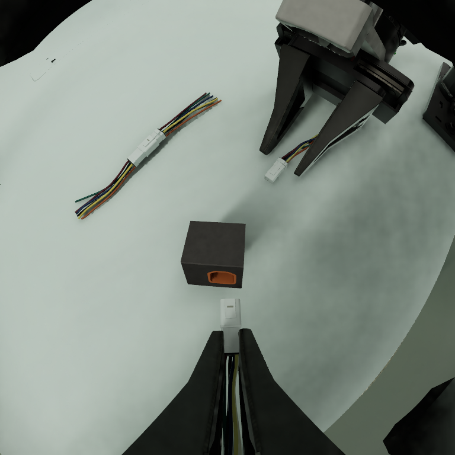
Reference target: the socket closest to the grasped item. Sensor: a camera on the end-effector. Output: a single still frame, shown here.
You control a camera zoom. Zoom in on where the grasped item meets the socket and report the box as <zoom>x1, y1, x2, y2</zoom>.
<zoom>170, 240, 290, 360</zoom>
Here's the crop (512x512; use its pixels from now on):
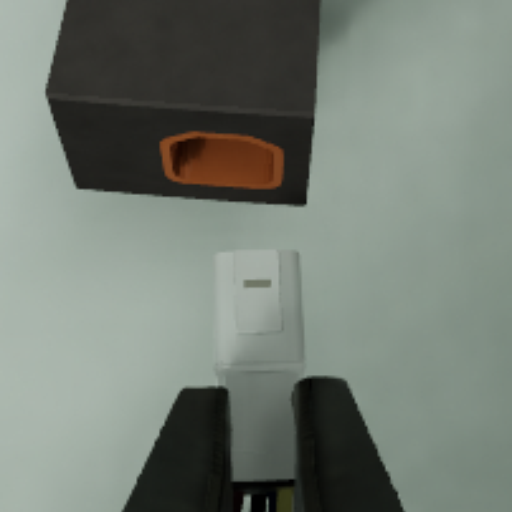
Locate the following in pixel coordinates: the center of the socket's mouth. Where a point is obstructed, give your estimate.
(222, 163)
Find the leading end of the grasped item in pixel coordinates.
(256, 263)
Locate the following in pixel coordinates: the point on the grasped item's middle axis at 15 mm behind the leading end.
(260, 388)
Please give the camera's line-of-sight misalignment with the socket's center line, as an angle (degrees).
62
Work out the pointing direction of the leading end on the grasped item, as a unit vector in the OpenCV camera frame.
[-0.03, -0.77, 0.64]
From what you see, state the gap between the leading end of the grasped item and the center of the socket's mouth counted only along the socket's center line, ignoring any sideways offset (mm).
10
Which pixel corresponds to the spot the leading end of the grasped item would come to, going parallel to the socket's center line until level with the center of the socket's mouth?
(262, 190)
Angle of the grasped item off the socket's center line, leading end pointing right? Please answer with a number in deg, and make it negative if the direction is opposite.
-6
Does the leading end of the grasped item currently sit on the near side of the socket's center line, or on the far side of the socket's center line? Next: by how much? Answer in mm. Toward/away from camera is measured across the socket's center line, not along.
6 mm to the far side
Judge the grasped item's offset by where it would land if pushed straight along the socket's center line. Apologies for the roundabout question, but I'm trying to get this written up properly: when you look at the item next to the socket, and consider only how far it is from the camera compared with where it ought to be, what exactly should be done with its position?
Move it closer to the camera
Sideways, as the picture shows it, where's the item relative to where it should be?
Too far right
